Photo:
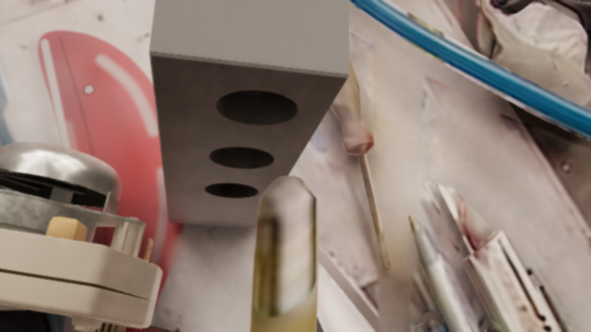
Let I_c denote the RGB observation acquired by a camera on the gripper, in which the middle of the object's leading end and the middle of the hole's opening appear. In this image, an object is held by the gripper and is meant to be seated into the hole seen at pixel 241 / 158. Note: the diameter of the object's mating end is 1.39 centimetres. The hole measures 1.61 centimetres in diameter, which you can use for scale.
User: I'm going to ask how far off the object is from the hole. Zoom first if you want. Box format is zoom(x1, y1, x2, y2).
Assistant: zoom(120, 32, 420, 332)
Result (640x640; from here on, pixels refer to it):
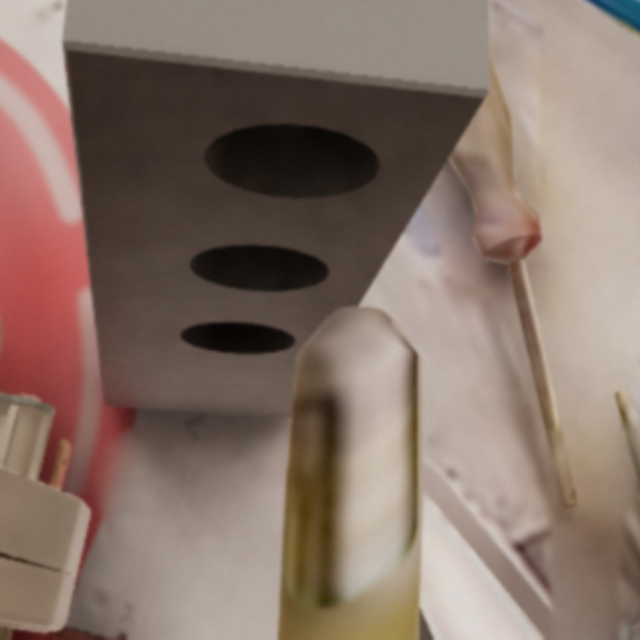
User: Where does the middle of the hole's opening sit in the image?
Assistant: (259, 269)
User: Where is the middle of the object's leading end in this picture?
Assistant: (361, 313)
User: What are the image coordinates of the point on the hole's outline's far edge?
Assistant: (261, 291)
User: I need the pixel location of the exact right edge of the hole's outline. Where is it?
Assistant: (329, 272)
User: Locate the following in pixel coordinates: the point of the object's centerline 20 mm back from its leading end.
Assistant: (354, 496)
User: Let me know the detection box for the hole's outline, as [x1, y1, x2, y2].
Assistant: [189, 244, 329, 291]
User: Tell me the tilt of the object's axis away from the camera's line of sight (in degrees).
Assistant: 74
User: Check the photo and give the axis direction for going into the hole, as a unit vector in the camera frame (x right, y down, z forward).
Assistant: [0.02, -0.95, 0.32]
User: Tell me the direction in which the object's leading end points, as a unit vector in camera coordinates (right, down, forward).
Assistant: [0.03, -0.95, 0.30]
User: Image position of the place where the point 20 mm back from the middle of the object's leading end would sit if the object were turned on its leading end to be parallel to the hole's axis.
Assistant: (356, 495)
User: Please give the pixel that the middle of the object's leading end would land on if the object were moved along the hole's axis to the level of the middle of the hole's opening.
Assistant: (362, 256)
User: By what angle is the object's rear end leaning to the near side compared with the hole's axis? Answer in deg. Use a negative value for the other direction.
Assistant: -1
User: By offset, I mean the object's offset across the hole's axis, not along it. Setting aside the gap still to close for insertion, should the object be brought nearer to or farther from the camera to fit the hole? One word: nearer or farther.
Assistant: farther
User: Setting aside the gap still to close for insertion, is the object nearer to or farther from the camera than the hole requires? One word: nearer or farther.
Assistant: nearer
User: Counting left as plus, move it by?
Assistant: 12 mm
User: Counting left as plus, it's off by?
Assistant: -12 mm
